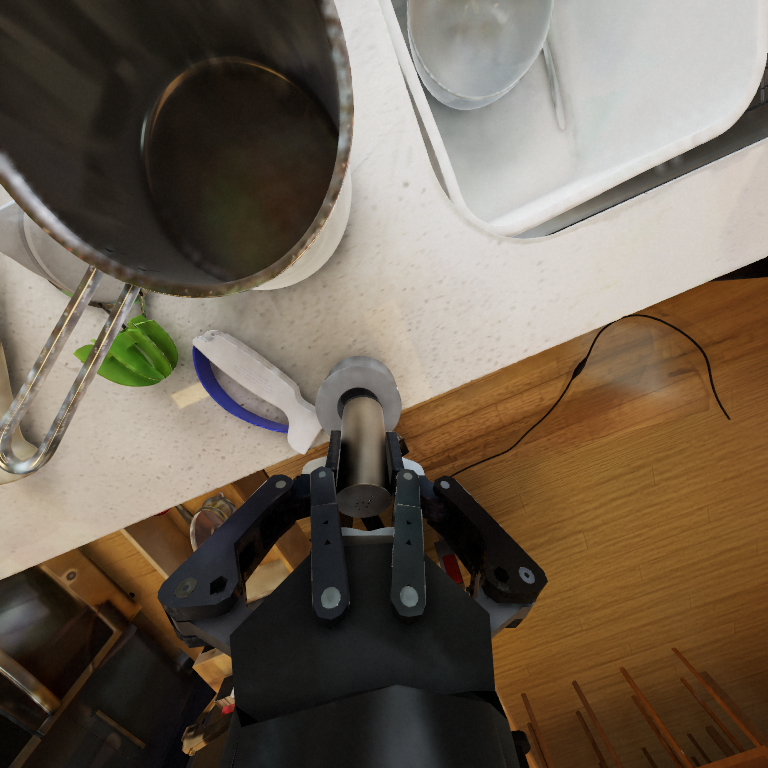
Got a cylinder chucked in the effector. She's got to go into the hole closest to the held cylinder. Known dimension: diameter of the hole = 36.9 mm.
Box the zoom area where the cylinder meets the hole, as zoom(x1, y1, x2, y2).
zoom(290, 360, 460, 530)
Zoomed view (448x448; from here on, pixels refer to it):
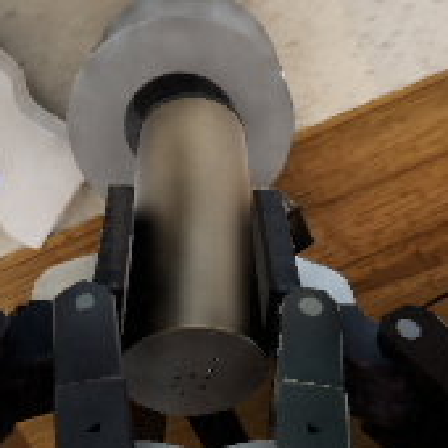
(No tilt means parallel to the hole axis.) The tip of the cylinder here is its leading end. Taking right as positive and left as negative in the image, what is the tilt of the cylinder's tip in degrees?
-3°
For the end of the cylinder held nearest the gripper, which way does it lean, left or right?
right
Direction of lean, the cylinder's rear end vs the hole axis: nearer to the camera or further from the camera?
further
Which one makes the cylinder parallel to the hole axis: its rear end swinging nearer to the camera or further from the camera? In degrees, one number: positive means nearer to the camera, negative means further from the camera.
17
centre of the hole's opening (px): [181, 126]
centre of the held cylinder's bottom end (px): [192, 135]
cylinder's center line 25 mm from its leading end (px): [193, 193]
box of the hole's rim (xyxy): [124, 72, 238, 179]
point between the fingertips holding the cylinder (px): [193, 213]
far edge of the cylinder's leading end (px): [187, 175]
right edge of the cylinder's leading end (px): [245, 138]
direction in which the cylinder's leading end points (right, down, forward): [-0.07, -0.55, 0.83]
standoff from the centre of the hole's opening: 11.1 mm
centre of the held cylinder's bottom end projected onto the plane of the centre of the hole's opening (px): [193, 122]
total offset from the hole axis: 4.1 mm
